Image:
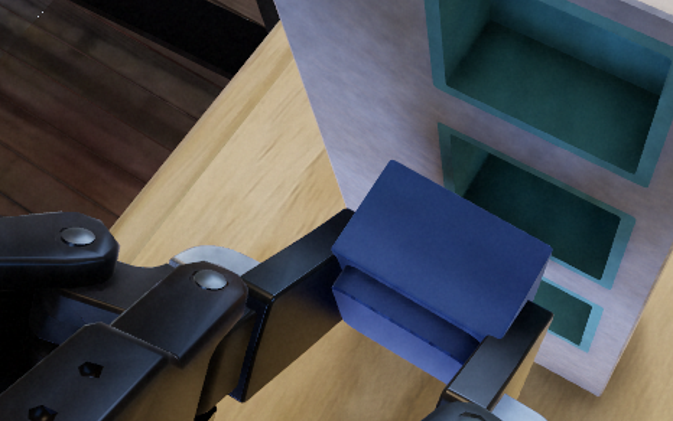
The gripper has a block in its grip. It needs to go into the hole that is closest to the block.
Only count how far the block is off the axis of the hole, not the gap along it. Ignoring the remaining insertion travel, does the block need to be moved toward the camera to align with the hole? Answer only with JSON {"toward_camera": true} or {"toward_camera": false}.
{"toward_camera": false}

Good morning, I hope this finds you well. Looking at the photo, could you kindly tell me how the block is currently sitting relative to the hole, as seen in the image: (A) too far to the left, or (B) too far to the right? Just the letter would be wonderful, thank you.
A
